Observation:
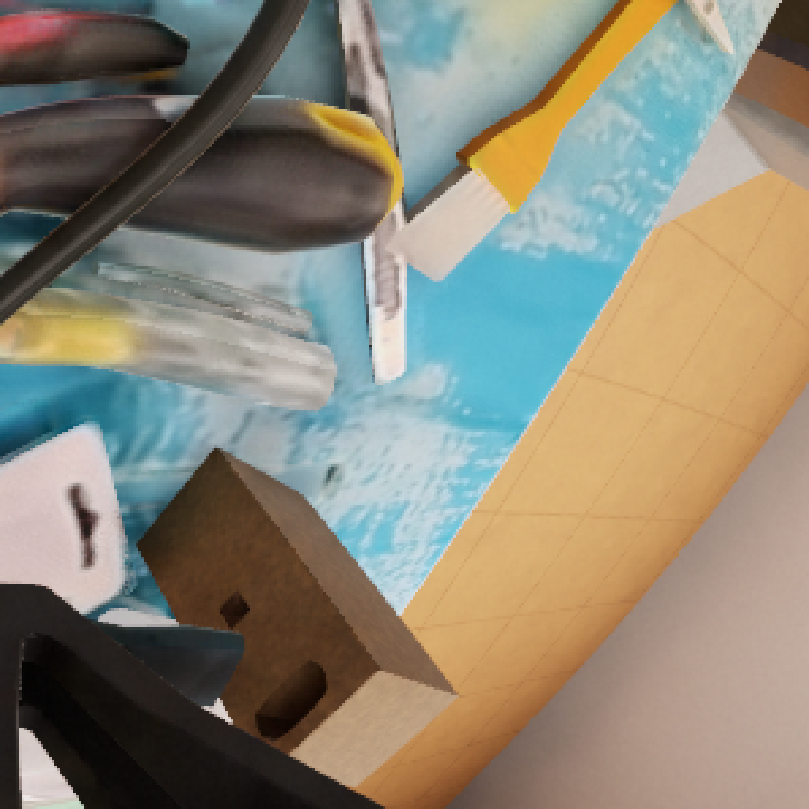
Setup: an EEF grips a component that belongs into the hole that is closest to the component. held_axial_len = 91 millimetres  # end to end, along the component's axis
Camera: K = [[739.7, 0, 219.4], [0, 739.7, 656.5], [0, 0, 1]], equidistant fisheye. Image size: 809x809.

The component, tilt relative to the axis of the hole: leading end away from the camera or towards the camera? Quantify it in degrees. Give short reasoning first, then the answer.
If it were straight, the component would be seen about 43° from end-on
It's seen about 62° from end-on
Its rear end leans 62 - 43 = 19° away from the camera, so its leading end points towards the camera
=> Towards, 19°
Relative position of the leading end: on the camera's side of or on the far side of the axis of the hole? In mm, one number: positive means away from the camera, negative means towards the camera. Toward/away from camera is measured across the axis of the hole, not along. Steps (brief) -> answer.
Leading end at (226, 670), hole at (290, 702)
Gap along the axis ≈ 24.5 mm
Pushed straight in, it lands at (303, 689)
Its miss has a component of 9.0 px towards the camera
Scale that way ≈ 3.78 px/mm
Offset = 9.0 / 3.78 = 2.4 mm
=> -2.4
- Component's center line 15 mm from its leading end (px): (152, 658)
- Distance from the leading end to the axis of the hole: 4.0 mm
